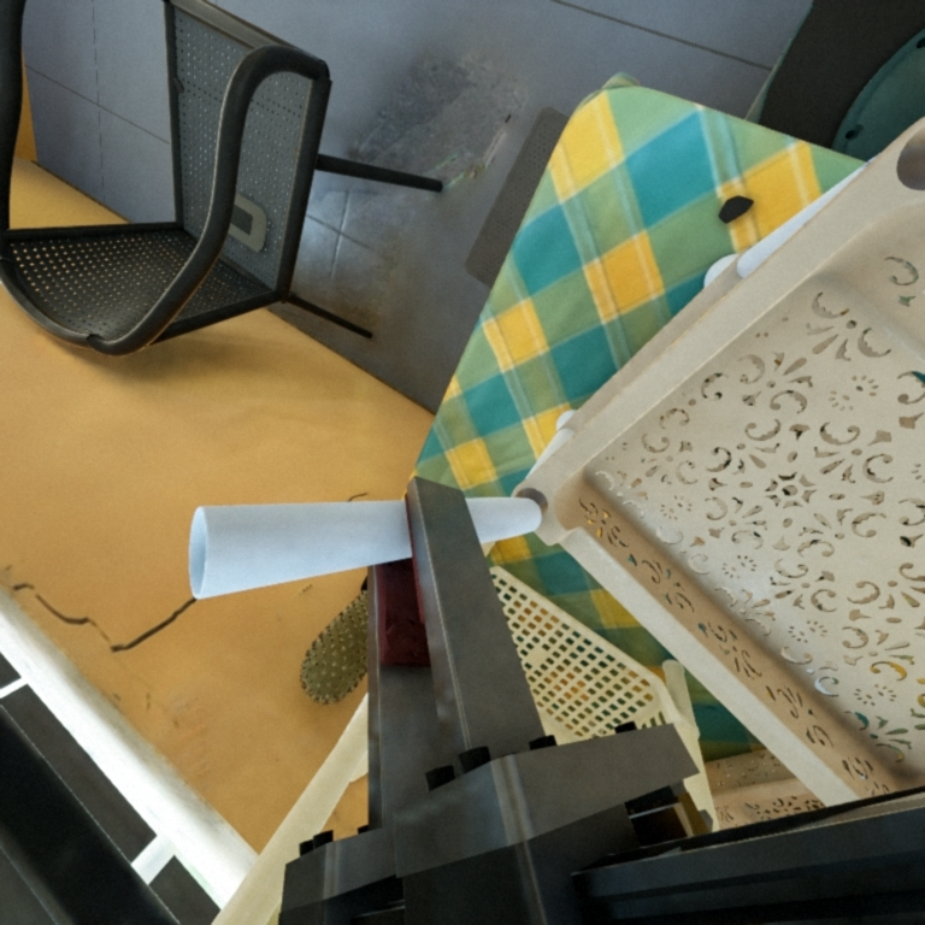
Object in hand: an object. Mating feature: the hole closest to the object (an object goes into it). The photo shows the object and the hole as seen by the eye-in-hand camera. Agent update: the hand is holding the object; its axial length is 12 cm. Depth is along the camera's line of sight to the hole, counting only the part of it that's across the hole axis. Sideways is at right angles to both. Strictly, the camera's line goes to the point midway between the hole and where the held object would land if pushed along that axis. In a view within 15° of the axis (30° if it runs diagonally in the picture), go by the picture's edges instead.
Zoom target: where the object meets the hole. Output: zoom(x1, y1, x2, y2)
zoom(450, 460, 610, 620)
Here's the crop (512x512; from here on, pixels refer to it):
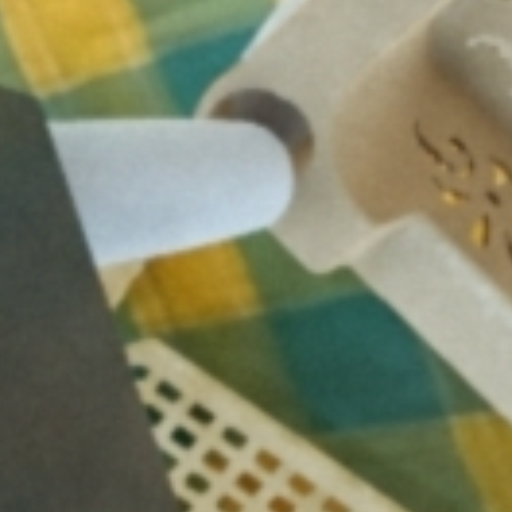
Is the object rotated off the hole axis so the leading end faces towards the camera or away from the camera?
away
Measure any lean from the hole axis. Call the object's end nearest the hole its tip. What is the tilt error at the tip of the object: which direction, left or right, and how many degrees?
Right, 27°
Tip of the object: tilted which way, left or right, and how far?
27° to the right
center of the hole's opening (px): (258, 139)
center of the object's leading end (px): (247, 175)
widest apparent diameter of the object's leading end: 108 px
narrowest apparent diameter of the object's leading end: 91 px
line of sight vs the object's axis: 33 deg
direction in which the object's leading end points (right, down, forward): [0.69, 0.05, 0.72]
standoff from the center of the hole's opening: 7.7 mm
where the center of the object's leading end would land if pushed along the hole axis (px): (258, 153)
